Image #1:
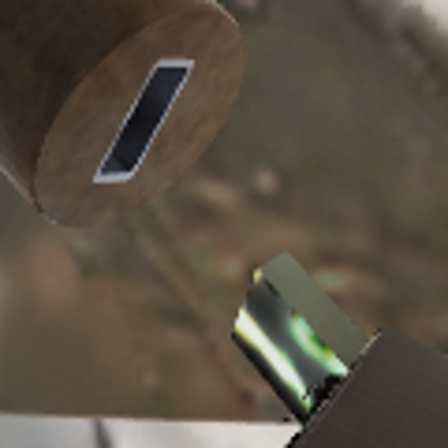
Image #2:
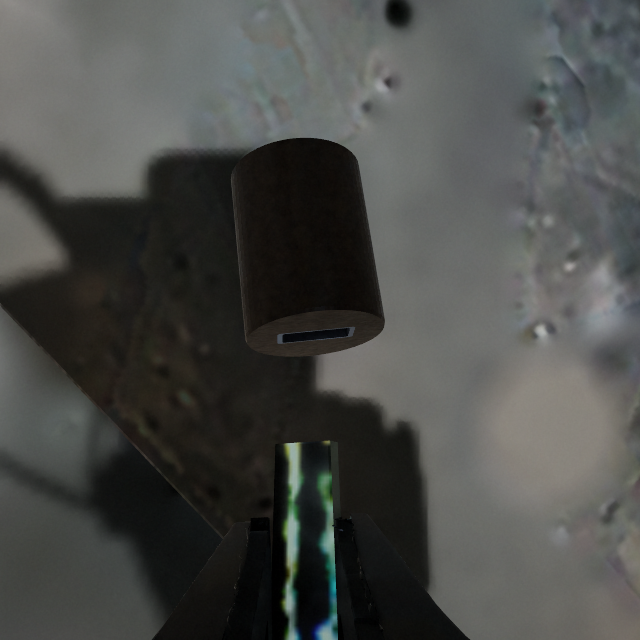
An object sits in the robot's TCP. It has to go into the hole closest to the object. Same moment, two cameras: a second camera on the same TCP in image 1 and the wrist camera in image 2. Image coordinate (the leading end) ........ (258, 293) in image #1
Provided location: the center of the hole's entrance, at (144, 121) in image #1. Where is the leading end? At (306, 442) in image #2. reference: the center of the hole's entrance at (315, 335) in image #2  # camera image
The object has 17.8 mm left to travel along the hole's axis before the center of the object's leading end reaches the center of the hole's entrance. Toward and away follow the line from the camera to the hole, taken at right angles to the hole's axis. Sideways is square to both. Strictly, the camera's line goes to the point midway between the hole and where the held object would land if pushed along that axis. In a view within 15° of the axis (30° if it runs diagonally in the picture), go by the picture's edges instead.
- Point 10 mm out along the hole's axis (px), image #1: (218, 194)
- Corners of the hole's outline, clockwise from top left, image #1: (156, 67), (190, 67), (132, 172), (97, 174)
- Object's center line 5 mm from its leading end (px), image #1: (298, 341)
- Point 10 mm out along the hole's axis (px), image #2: (323, 392)
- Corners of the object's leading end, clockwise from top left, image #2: (274, 443), (329, 440), (338, 442), (284, 445)
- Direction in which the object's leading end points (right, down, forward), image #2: [-0.01, -0.96, 0.29]
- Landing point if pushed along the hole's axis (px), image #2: (294, 337)
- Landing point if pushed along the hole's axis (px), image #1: (123, 155)

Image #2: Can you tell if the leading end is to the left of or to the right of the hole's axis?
Left

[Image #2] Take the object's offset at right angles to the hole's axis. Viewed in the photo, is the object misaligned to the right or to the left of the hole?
Left

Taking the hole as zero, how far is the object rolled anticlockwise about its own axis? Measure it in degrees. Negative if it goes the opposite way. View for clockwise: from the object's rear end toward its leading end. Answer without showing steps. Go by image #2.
26

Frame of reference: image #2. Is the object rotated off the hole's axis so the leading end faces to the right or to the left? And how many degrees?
Right, 6°

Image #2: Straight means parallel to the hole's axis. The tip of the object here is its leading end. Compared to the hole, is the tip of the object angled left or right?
Right.
